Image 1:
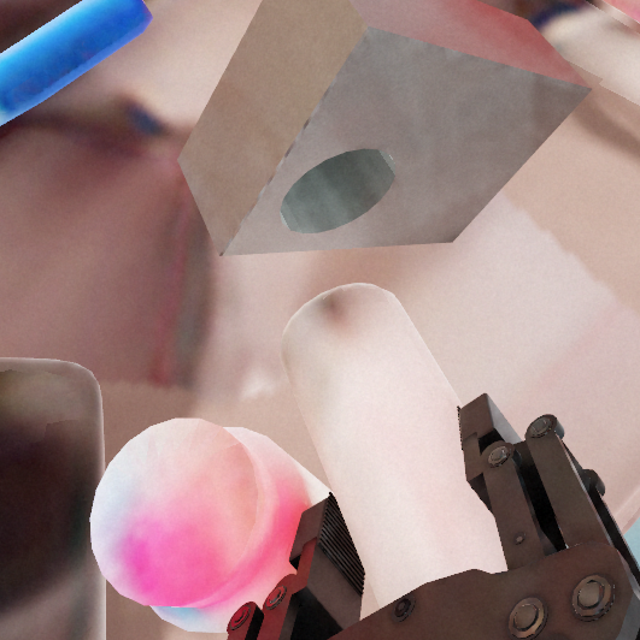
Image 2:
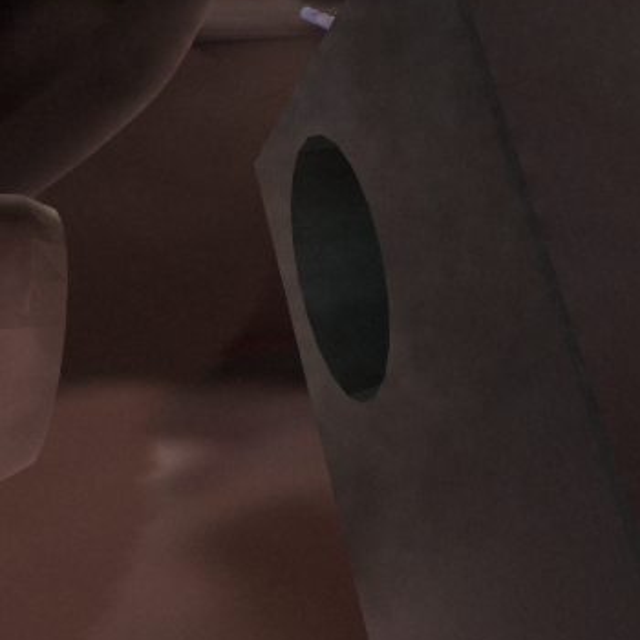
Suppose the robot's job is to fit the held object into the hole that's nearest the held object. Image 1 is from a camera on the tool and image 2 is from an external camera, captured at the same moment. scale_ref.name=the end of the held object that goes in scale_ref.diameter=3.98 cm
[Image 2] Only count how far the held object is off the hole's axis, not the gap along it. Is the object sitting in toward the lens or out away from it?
out
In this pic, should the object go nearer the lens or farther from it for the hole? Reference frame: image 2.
Nearer
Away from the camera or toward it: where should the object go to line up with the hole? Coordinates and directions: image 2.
Toward it
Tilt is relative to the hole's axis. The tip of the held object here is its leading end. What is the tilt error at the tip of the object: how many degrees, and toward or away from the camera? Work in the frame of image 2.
7° away from the camera
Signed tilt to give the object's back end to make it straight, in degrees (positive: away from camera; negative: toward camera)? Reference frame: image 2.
+7°
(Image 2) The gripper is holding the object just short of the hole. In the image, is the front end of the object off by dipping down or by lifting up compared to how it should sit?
down
